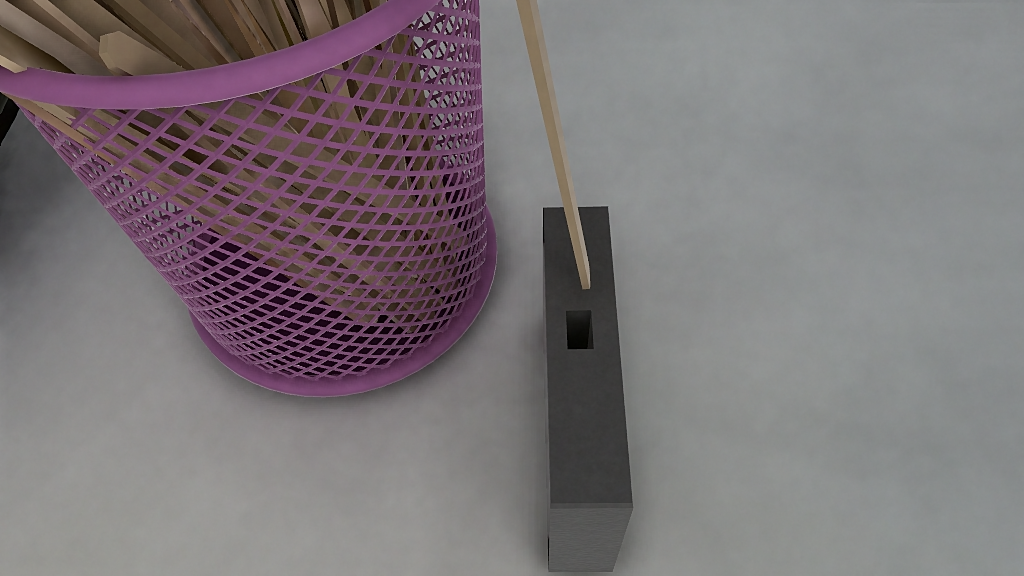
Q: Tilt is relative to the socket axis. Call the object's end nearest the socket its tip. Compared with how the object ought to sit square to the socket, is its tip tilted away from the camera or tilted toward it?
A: Away from the camera
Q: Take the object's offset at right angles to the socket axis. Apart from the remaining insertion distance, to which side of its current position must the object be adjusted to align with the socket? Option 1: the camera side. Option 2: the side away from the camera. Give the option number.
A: 1
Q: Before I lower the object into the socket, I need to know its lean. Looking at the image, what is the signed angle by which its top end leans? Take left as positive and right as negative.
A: 7°
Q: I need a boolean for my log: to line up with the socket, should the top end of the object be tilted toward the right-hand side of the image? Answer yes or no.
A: yes
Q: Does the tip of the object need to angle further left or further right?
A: Further left
